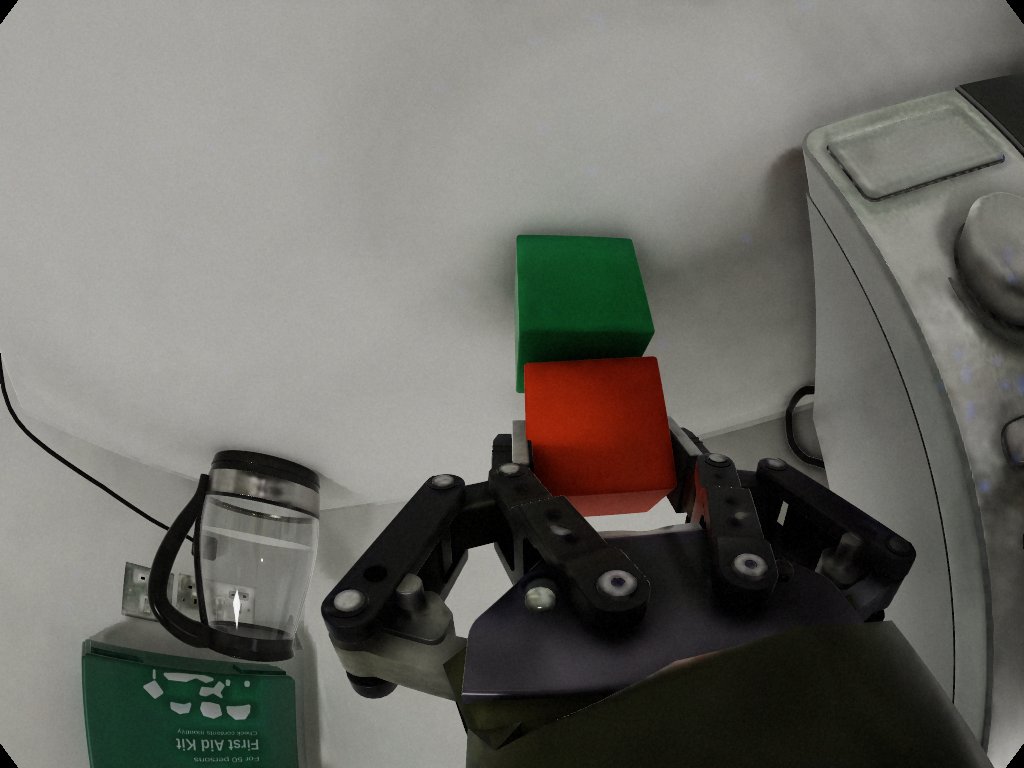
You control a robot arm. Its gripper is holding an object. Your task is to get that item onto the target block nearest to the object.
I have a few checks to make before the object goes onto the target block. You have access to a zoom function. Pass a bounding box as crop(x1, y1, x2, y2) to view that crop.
crop(410, 290, 710, 590)
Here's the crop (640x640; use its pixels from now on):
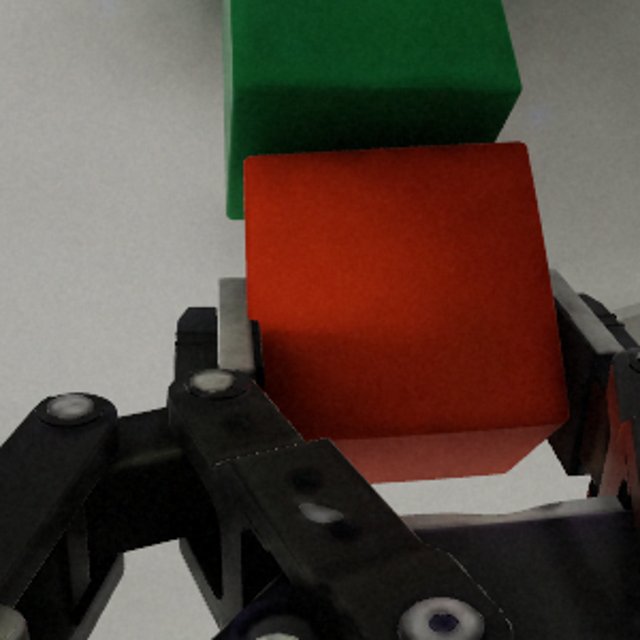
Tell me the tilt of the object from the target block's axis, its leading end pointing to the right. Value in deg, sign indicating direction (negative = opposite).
0
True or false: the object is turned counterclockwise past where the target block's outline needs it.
True
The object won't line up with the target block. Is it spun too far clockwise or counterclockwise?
It's spun 7° too far counterclockwise.
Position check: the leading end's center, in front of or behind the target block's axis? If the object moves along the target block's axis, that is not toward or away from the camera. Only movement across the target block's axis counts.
Behind
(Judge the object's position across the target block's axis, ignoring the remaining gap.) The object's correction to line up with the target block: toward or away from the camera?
Toward
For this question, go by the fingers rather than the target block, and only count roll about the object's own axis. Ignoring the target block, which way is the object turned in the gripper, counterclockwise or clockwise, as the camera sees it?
It's turned counterclockwise in the gripper.
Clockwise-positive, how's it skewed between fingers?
-5°
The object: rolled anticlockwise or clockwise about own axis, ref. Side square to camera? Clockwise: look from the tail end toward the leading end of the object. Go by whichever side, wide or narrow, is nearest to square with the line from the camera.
Clockwise
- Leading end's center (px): (379, 208)
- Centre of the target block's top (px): (361, 163)
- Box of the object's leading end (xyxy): [242, 137, 527, 264]
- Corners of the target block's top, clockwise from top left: (232, 86), (526, 90), (456, 221), (225, 222)
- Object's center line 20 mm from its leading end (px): (388, 305)
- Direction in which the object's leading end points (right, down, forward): [-0.01, -0.89, 0.45]
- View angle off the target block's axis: 61°
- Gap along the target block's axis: 0.005 m
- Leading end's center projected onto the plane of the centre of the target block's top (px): (377, 187)
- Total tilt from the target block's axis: 1°
